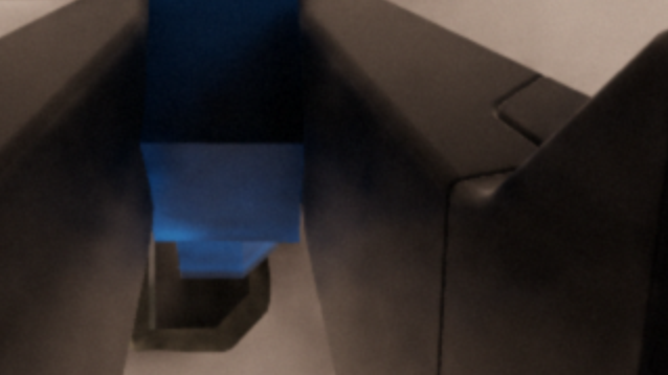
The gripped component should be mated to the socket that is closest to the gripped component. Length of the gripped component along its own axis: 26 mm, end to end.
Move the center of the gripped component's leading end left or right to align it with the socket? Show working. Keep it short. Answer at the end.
Leading end at (231, 192), socket at (197, 232)
Gap along the axis ≈ 6.6 mm
Pushed straight in, it lands at (233, 201)
Its miss has a component of 35.6 px right
Scale that way ≈ 10.22 px/mm
Offset = 35.6 / 10.22 = 3.5 mm
=> left
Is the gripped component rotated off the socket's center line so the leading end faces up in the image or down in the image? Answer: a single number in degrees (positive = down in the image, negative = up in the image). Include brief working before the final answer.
Leading end at (231, 192)
20 mm back along its center line: (225, 68)
If it were straight, that would be at (227, 160)
The difference has a component of 95.0 px up in the image
At about 12.42 px/mm, that's 95.0 / 12.42 = 7.6 mm
Its top leans asin(7.6 / 20) = 22° that way, so its leading end points down in the image
=> 22
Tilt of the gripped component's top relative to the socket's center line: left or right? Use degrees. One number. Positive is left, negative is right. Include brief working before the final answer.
Leading end at (231, 192)
20 mm back along its center line: (225, 68)
If it were straight, that would be at (227, 160)
The difference has a component of 2.1 px left
At about 12.63 px/mm, that's 2.1 / 12.63 = 0.2 mm
Its top leans asin(0.2 / 20) = 1° that way, so its leading end points right
=> 1
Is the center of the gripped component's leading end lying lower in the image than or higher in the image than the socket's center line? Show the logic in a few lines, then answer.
Leading end at (231, 192), socket at (197, 232)
Gap along the axis ≈ 6.6 mm
Pushed straight in, it lands at (233, 201)
Its miss has a component of 31.1 px up in the image
Scale that way ≈ 10.23 px/mm
Offset = 31.1 / 10.23 = 3.0 mm
=> higher
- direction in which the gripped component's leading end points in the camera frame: [0.05, 0.57, 0.82]
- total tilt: 23 degrees
